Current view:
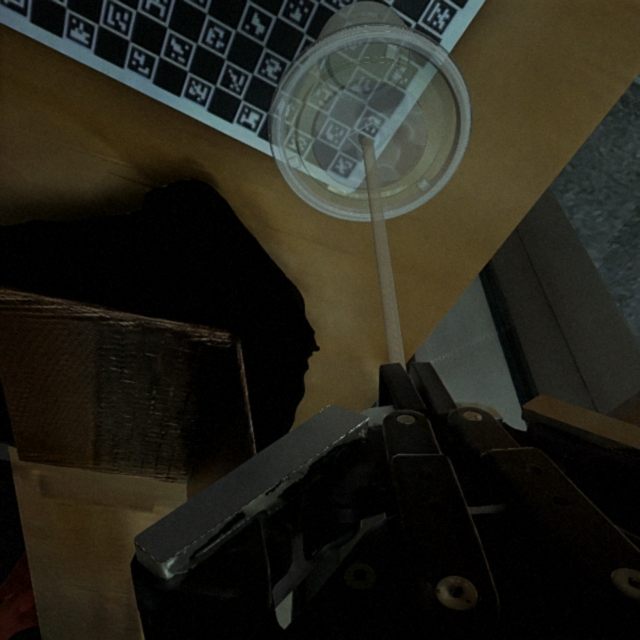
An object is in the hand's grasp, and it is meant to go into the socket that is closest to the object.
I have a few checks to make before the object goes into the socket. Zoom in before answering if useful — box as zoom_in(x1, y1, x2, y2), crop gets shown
zoom_in(320, 110, 420, 210)
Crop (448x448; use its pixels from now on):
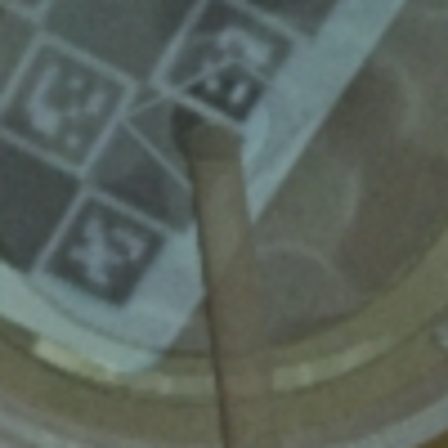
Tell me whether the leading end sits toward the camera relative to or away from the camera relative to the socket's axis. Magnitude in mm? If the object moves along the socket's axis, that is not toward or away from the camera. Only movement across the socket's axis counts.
toward, 0.2 mm
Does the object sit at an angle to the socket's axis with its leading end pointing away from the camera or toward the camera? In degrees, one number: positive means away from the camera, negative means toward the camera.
-13
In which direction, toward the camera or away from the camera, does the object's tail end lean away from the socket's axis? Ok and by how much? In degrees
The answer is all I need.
away, 13 deg
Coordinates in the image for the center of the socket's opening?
[210, 138]
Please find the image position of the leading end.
[212, 142]
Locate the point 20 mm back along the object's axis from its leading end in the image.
[228, 266]
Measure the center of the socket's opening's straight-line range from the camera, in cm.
26.3 cm
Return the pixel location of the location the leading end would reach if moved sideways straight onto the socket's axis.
[211, 144]
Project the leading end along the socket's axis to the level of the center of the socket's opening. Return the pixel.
[211, 137]
